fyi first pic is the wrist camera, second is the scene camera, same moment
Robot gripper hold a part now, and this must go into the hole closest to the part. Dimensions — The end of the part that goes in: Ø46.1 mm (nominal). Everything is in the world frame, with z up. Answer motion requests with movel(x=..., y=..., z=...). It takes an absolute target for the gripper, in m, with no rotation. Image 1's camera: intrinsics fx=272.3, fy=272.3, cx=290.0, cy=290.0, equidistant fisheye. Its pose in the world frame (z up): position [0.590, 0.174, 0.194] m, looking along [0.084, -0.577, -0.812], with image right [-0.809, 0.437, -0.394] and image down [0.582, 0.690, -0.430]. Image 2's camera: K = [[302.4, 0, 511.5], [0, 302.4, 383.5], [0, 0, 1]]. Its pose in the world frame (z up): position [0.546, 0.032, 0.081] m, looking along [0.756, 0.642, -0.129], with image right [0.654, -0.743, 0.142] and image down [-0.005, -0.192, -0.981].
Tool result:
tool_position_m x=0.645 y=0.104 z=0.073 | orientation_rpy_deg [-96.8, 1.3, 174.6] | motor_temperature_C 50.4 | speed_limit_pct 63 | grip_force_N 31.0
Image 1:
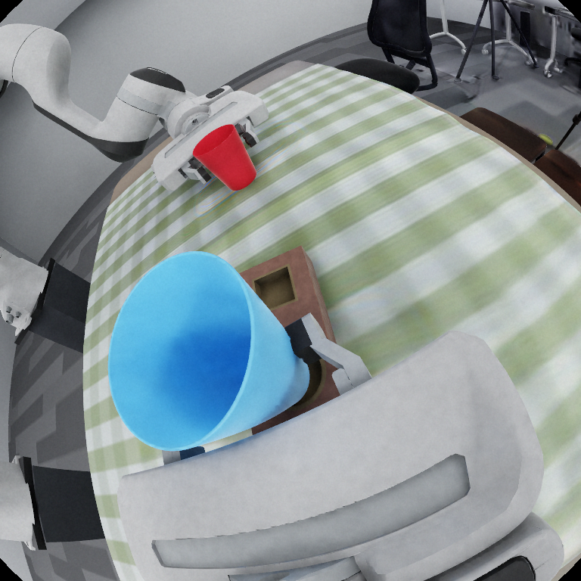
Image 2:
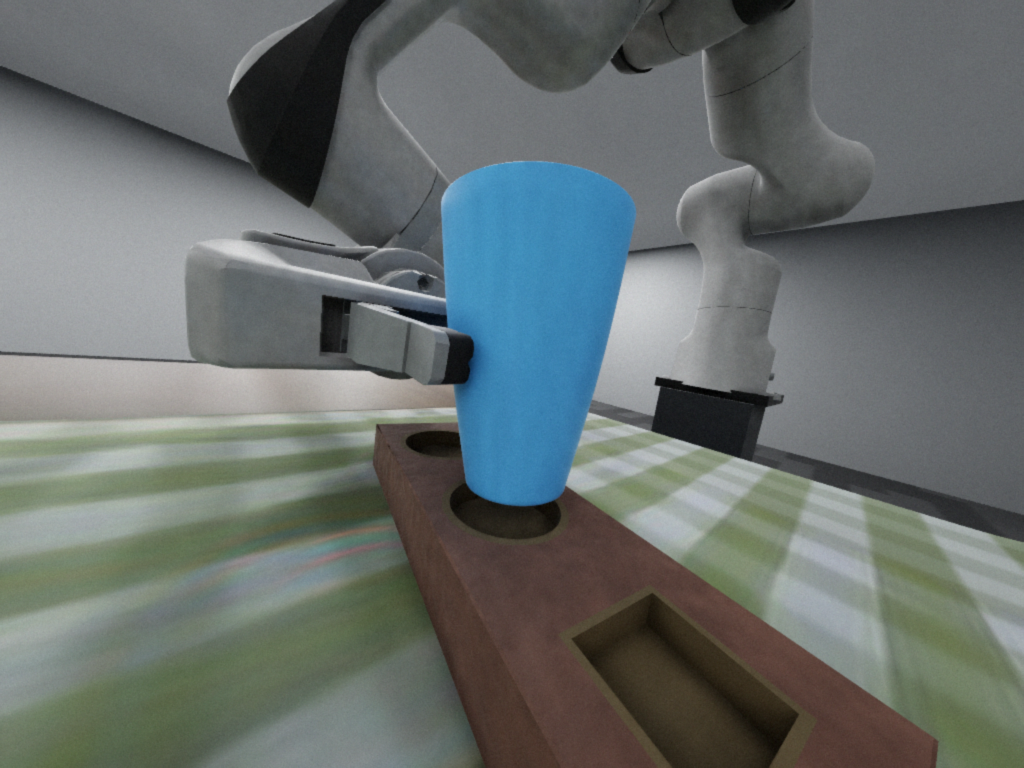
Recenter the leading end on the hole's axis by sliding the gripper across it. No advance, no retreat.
movel(x=0.640, y=0.103, z=0.073)

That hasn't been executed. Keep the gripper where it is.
movel(x=0.645, y=0.104, z=0.073)
